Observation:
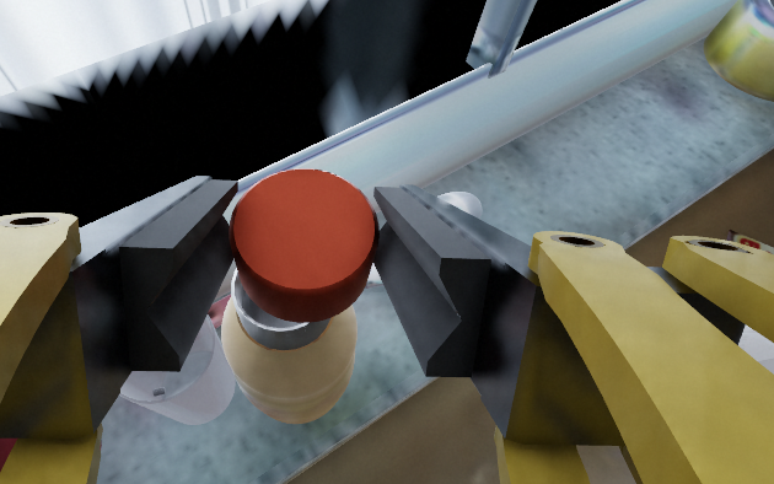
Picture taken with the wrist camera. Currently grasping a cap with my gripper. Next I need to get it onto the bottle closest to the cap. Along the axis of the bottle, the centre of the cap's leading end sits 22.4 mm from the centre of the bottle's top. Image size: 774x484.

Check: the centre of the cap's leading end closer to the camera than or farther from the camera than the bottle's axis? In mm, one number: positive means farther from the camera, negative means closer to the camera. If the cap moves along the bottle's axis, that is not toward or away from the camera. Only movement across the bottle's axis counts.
-3.2

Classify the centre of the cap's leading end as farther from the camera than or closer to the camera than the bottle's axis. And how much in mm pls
closer, 3.2 mm

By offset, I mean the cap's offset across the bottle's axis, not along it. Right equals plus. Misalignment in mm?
7.7 mm

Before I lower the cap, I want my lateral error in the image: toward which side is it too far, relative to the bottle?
The right.
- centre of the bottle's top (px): (282, 284)
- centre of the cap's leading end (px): (304, 260)
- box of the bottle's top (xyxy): [230, 240, 334, 333]
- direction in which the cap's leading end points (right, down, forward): [-0.03, 0.46, 0.88]
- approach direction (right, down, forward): [-0.01, 0.47, 0.88]
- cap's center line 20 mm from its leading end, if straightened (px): (303, 224)
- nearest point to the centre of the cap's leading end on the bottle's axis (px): (278, 253)
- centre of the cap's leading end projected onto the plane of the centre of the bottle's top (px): (305, 290)
